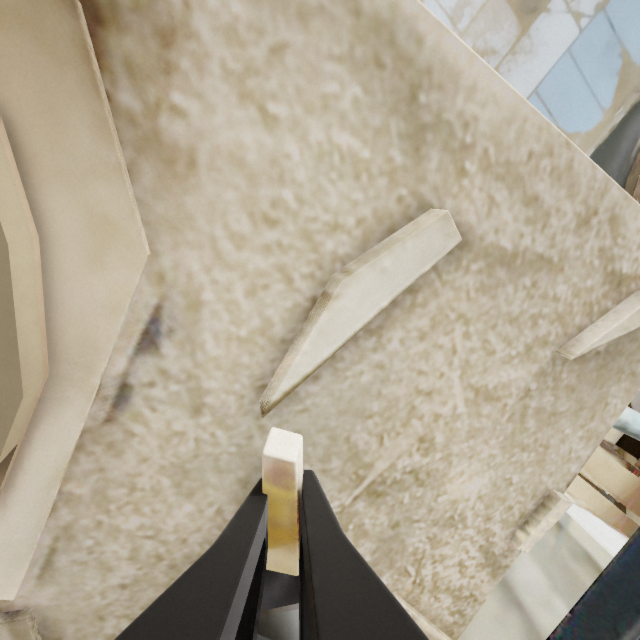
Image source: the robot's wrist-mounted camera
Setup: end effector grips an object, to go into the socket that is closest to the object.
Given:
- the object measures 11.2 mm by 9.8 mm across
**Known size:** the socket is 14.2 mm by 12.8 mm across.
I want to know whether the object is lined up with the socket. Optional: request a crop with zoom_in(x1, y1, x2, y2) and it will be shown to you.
zoom_in(150, 380, 410, 640)
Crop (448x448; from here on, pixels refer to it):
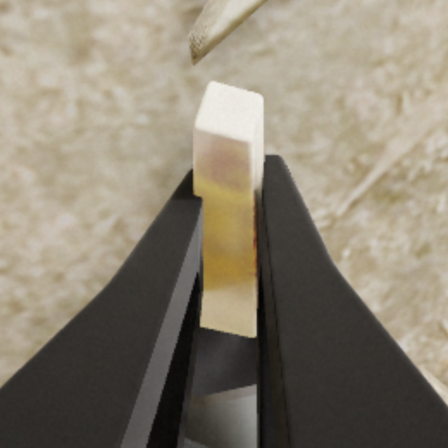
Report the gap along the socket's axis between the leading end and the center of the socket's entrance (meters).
0.0052 m
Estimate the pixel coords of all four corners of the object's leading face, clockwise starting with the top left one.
(208, 274), (267, 285), (256, 341), (193, 329)
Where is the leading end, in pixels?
(231, 306)
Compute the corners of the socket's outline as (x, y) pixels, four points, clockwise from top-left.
(186, 322), (263, 308), (276, 380), (191, 398)
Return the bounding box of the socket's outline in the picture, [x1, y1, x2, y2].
[186, 308, 276, 398]
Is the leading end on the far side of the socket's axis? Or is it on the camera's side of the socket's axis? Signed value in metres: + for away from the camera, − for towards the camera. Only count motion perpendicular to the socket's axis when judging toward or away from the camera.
0.0041
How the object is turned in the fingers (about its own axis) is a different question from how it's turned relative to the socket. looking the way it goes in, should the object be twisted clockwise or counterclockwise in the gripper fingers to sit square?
counterclockwise
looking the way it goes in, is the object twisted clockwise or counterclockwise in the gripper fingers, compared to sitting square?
clockwise
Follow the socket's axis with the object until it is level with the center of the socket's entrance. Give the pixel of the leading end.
(231, 327)
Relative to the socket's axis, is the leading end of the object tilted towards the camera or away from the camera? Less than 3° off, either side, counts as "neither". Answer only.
Away
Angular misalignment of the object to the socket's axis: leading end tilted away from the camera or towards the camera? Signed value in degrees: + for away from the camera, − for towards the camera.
6
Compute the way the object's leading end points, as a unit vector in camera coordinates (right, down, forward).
[-0.04, 0.91, 0.42]
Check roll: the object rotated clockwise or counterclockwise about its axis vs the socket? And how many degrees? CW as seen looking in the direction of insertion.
Clockwise, 21°
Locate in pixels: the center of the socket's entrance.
(229, 350)
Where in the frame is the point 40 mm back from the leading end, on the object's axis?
(230, 140)
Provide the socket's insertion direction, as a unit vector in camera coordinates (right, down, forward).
[-0.04, 0.95, 0.32]
